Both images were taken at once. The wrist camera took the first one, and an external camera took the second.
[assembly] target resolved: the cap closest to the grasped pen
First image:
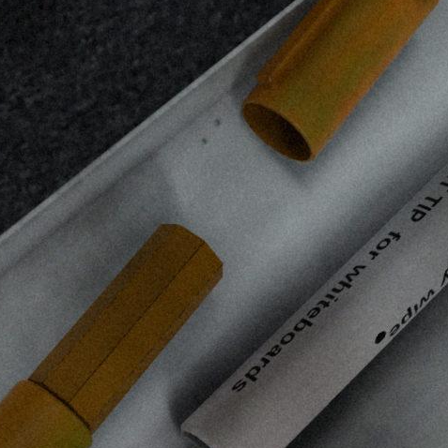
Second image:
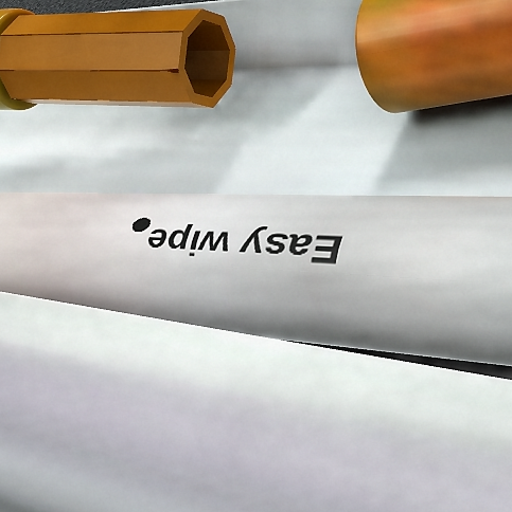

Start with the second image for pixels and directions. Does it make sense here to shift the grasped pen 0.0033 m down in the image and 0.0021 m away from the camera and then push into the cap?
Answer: Not yet. Swing the grasped pen's rear end 9 deg down in the image, pivoting on its leading end. Then make that move, and slide it straight in.
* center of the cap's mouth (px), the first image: (276, 132)
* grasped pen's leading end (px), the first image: (192, 250)
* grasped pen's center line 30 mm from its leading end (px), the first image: (81, 381)
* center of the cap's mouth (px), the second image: (387, 49)
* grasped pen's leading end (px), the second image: (207, 59)
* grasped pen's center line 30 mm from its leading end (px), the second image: (52, 59)
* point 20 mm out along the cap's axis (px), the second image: (260, 73)
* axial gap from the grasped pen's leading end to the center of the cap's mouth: 0.0271 m
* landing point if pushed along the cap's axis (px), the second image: (376, 24)
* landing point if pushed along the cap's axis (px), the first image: (289, 134)
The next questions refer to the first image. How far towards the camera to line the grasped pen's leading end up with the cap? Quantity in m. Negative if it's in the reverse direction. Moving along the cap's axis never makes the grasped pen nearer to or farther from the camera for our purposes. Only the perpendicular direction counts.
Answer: -0.0034
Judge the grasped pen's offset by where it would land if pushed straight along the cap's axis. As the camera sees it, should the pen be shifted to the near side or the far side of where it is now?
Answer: the far side
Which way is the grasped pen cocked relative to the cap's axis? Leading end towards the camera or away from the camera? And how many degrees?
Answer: away, 9 deg
